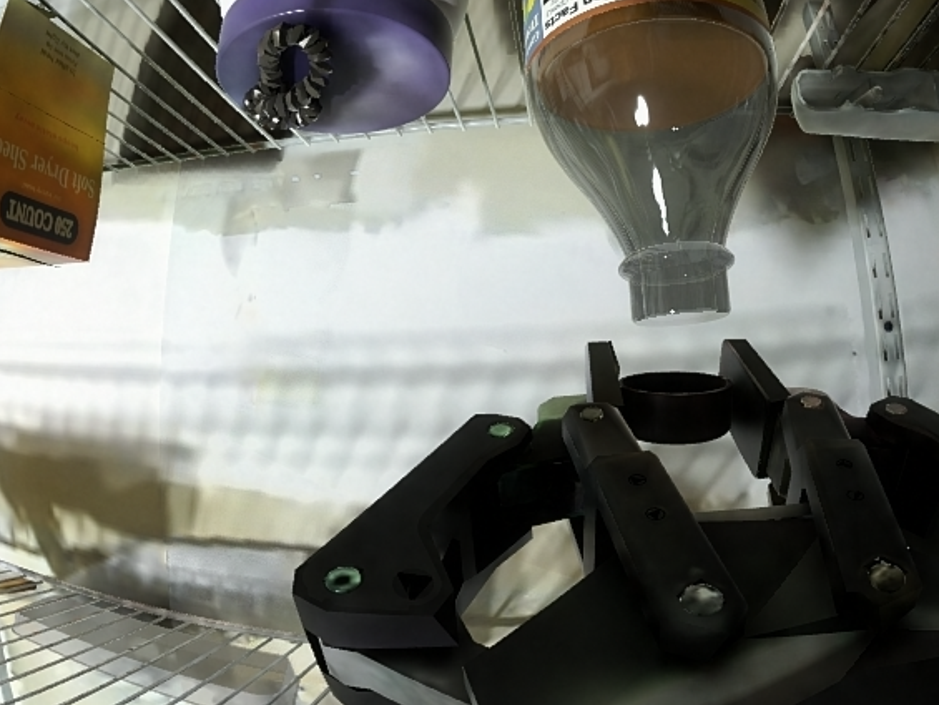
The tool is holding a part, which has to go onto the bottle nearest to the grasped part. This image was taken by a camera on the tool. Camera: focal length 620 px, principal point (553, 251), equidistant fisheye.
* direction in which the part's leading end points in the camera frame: [0.00, -1.00, 0.01]
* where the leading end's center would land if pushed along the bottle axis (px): (671, 326)
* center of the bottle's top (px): (681, 320)
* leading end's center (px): (675, 381)

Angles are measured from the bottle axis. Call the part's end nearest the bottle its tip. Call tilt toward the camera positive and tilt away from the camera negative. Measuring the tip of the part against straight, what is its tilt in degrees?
+14°
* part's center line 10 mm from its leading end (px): (674, 419)

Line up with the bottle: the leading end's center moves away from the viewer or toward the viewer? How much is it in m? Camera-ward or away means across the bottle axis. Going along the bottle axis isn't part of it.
Can't tell exactly from this view: probably between 0.012 m toward and 0.001 m away. I'd look again from closer, or from another side.
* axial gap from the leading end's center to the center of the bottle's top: 0.014 m

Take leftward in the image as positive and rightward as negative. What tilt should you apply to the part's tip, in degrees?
5°

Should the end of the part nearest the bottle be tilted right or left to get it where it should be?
left
